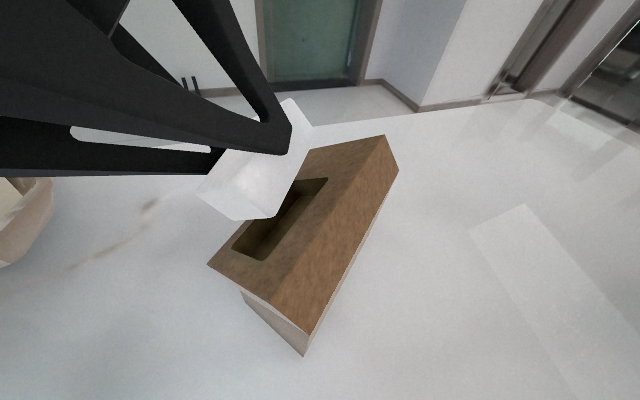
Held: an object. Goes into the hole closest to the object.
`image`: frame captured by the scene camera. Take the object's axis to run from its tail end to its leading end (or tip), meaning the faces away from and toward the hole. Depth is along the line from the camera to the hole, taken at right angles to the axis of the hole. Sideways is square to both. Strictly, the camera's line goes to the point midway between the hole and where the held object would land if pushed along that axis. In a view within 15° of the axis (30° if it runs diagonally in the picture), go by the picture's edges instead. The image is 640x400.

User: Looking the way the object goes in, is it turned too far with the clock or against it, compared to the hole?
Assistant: Against it

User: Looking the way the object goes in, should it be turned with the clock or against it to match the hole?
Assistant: With it

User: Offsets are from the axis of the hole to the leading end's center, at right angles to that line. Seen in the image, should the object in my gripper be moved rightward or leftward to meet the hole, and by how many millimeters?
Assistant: Leftward, 10.5 mm

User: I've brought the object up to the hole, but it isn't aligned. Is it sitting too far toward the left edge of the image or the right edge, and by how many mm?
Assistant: The right edge, 10.5 mm

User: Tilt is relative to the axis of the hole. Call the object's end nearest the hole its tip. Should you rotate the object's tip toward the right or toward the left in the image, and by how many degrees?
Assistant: Toward the left, 7°

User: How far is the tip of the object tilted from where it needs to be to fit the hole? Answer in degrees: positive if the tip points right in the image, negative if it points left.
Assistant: +7°

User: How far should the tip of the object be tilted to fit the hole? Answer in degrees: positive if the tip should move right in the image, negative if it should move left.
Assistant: -7°

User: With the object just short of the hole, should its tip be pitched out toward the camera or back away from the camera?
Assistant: Out toward the camera

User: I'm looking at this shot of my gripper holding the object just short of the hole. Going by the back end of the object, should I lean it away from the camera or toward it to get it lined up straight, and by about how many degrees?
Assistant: Away from the camera, 5°
